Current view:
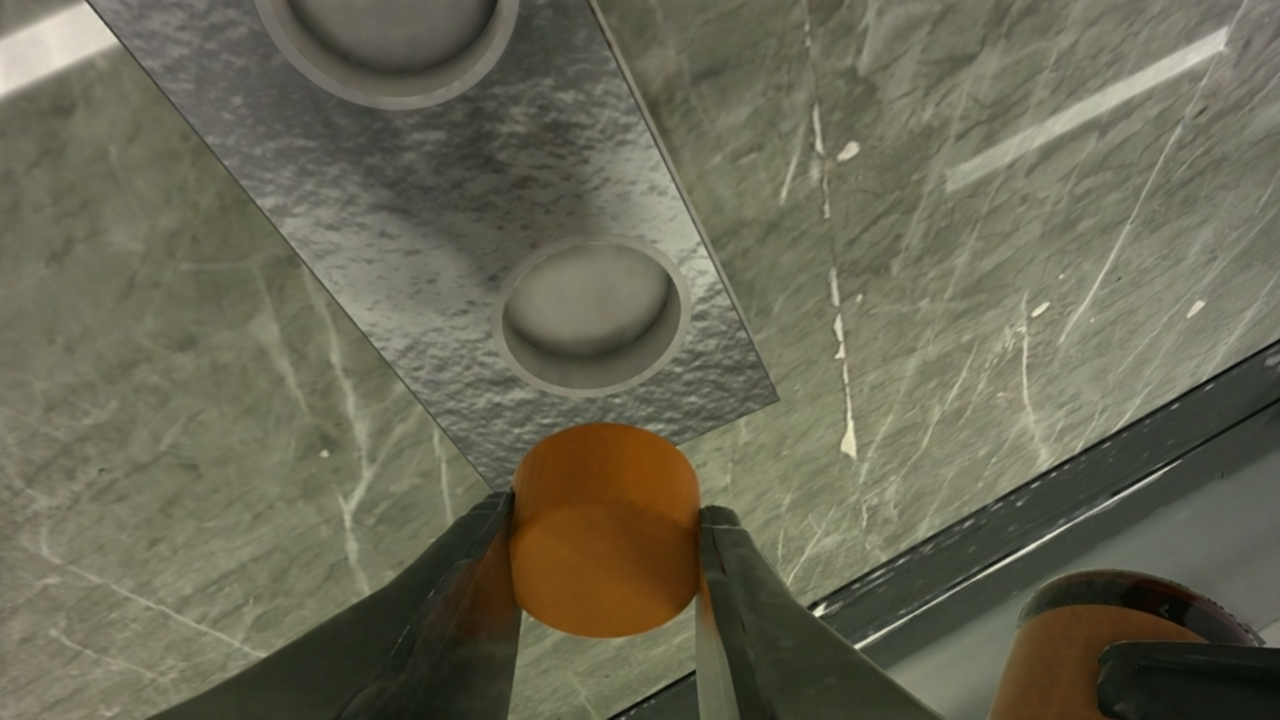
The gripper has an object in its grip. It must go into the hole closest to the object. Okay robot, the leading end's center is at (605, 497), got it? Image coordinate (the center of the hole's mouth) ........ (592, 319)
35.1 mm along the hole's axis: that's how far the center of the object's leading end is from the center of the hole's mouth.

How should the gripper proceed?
Swing the object's back end 8° right and 5° farther from the camera, pivoting on its leading end. Move the object 0.36 cm right and 0.70 cm closer to the camera. Then guide it straight in.
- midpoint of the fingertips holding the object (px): (601, 481)
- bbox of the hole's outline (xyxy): [502, 242, 680, 389]
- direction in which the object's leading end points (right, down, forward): [-0.01, -0.56, 0.83]
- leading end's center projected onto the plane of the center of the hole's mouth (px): (578, 355)
